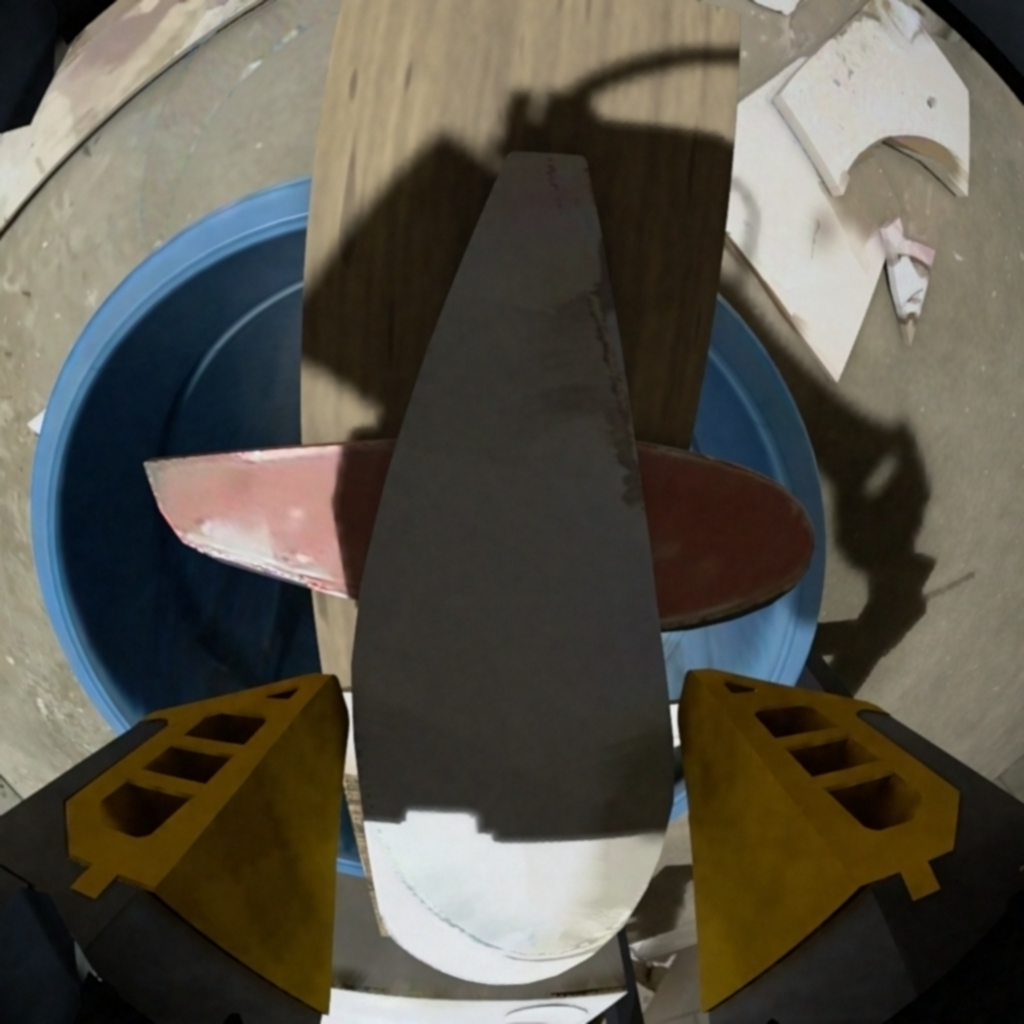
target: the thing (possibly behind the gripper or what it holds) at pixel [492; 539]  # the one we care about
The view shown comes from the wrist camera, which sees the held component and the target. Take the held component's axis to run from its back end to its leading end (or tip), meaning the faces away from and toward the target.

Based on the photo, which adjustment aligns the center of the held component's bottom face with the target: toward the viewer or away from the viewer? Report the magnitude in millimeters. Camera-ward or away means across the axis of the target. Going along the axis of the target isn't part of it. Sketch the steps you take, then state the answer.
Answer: Leading end at [521, 678], target at [492, 539]
Gap along the axis ≈ 46.3 mm
Pushed straight on, it lands at [509, 558]
Its miss has a component of 20.1 px away from the viewer
Scale that way ≈ 3.42 px/mm
Offset = 20.1 / 3.42 = 5.9 mm
Final answer: 5.9 mm toward
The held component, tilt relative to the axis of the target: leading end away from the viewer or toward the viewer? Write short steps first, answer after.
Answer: Leading end at [521, 678]
10 mm back along its center line: [521, 702]
If it were straight, that would be at [525, 716]
The difference has a component of 12.5 px toward the viewer
At about 4.05 px/mm, that's 12.5 / 4.05 = 3.1 mm
Its back end leans asin(3.1 / 10) = 18° that way, so its leading end points away from the viewer
Final answer: Away
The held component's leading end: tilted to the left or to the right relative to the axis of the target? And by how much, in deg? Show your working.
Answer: Leading end at [521, 678]
10 mm back along its center line: [521, 702]
If it were straight, that would be at [525, 716]
The difference has a component of 2.7 px to the left
At about 5.91 px/mm, that's 2.7 / 5.91 = 0.5 mm
Its back end leans asin(0.5 / 10) = 3° that way, so its leading end points to the right
Final answer: 3° right
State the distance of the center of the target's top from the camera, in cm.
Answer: 13.4 cm
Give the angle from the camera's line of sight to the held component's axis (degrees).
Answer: 24
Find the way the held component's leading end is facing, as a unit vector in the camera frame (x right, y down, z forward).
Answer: [0.01, -0.10, 0.99]
